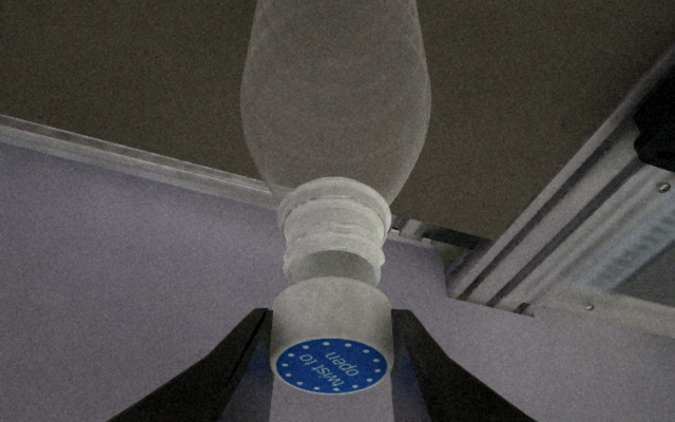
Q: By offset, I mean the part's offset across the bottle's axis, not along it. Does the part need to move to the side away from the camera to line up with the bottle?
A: No
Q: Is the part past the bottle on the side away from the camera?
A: Yes
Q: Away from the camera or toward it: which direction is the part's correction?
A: Toward the camera.
